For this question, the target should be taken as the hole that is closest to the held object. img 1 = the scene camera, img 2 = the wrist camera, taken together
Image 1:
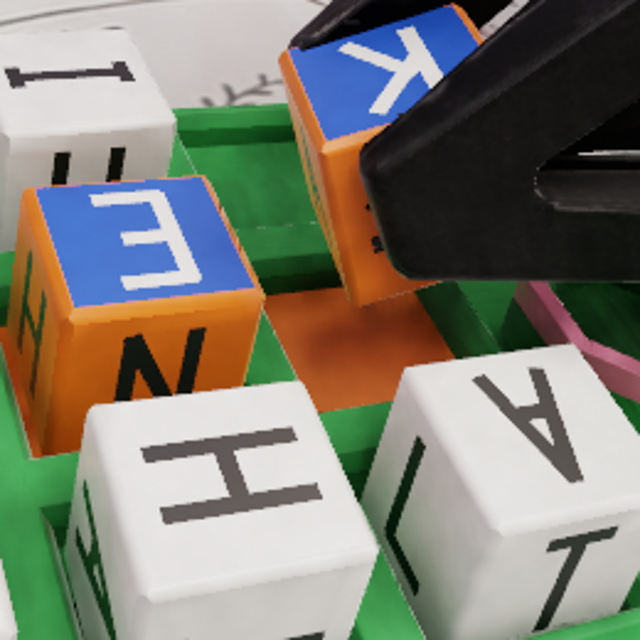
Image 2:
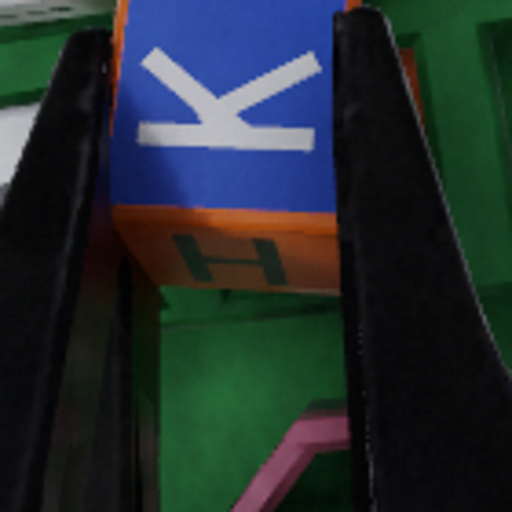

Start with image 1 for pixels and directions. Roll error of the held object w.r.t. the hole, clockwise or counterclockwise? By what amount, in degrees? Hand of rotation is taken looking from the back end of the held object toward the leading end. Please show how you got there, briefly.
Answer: Across its leading end, its midline runs from [330, 254] to [511, 201]
Matched to the hole, that would run from [335, 263] to [505, 193]
So it's rolled about 9° clockwise
So: clockwise, 9 degrees
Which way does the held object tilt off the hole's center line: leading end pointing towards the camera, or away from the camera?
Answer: away
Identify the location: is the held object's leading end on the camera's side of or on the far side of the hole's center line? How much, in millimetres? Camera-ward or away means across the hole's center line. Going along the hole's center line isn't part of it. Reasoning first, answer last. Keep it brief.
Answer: Leading end at [422, 227], hole at [372, 319]
Gap along the axis ≈ 16.5 mm
Pushed straight in, it lands at [385, 342]
Its miss has a component of 17.2 px towards the camera
Scale that way ≈ 5.89 px/mm
Offset = 17.2 / 5.89 = 2.9 mm
So: camera's side, 2.9 mm
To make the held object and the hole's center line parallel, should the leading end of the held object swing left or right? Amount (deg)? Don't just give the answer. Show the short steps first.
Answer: Leading end at [422, 227]
20 mm back along its center line: [393, 68]
If it were straight, that would be at [472, 69]
The difference has a component of 75.5 px left
At about 10.29 px/mm, that's 75.5 / 10.29 = 7.3 mm
Its back end leans asin(7.3 / 20) = 21° that way, so its leading end points right
So: left, 21 degrees
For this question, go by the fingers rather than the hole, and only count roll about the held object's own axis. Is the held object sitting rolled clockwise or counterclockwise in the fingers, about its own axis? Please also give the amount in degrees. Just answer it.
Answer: clockwise, 6 degrees
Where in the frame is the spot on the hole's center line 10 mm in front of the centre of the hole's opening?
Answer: [392, 252]
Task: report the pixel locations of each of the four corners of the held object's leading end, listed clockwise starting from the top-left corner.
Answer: [310, 200], [481, 151], [545, 257], [353, 315]
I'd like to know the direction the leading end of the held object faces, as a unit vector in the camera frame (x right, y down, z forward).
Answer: [0.16, 0.82, 0.54]
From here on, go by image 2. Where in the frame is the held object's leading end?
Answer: [253, 181]
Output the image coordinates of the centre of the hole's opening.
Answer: [321, 167]
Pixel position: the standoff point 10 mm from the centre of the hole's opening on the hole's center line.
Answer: [305, 172]
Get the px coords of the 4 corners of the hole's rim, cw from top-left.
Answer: [194, 68], [418, 35], [456, 272], [225, 299]
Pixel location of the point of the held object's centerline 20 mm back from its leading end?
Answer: [227, 98]
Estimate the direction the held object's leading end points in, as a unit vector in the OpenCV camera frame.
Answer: [0.12, 0.48, 0.87]
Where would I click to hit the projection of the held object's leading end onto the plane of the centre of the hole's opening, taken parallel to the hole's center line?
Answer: [286, 173]
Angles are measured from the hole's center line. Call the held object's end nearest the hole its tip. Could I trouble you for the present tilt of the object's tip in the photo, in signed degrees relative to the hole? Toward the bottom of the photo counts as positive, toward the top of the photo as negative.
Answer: +22°
